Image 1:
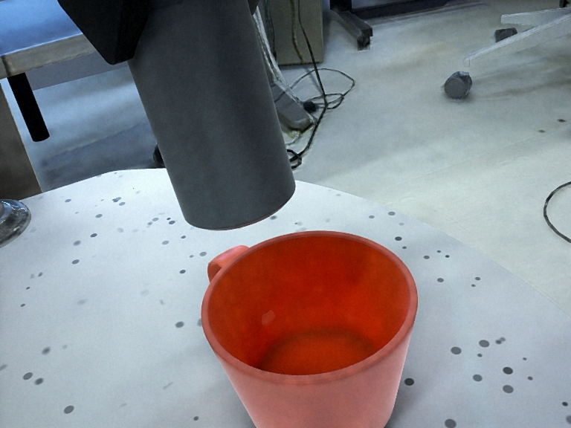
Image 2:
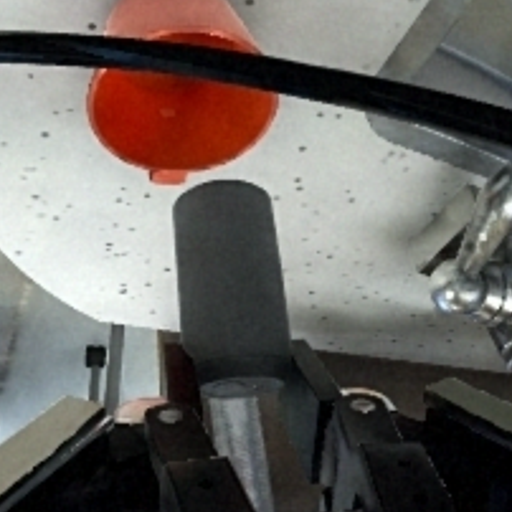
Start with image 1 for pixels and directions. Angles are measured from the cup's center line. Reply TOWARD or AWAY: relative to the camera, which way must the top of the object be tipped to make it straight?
TOWARD

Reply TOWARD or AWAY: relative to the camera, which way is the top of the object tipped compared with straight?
AWAY

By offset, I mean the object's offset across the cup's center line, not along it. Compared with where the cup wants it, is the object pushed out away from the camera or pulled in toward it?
Pushed out

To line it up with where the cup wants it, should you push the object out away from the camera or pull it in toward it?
Pull in

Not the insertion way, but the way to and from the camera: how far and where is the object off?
3.3 mm too far from the camera

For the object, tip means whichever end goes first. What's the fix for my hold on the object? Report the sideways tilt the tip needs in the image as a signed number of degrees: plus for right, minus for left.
-6°

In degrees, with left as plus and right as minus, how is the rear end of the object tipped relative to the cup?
+6°

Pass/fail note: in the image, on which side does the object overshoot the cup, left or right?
Left
